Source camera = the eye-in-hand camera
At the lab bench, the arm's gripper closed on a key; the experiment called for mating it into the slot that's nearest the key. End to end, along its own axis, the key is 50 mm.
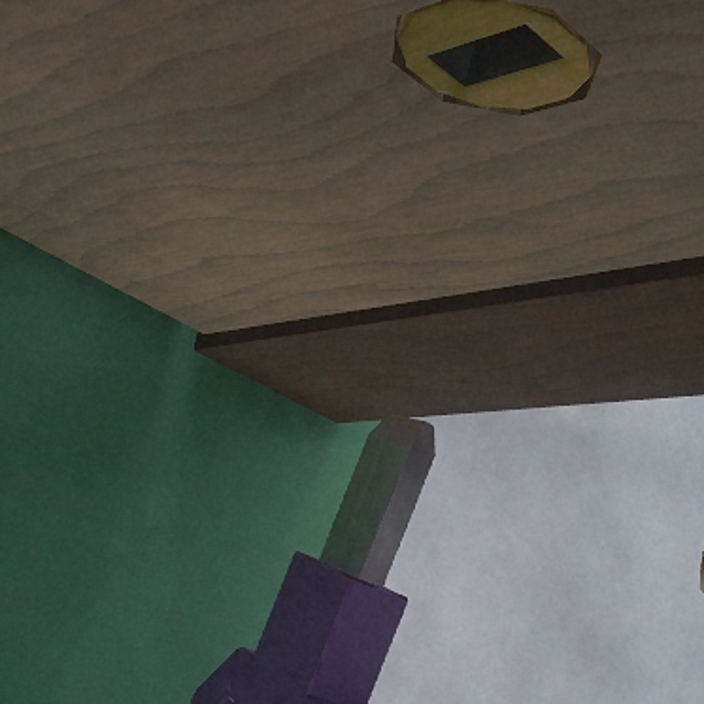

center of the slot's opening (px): (493, 57)
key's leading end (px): (411, 419)
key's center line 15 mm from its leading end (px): (350, 571)
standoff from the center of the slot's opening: 34.9 mm
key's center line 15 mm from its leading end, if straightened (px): (376, 576)
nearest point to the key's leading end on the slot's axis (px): (416, 404)
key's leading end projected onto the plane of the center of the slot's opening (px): (486, 82)

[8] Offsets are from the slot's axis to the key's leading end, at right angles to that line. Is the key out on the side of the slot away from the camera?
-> Yes

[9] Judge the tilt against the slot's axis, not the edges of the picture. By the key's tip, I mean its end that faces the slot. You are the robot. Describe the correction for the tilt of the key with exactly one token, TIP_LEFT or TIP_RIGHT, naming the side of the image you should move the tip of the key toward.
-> TIP_LEFT

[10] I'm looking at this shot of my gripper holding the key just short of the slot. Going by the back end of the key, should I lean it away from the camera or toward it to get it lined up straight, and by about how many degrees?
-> Toward the camera, 11°

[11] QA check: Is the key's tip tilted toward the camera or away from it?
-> The tip is tilted 11° toward the camera.

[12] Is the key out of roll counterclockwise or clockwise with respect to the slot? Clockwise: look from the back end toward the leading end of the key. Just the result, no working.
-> counterclockwise
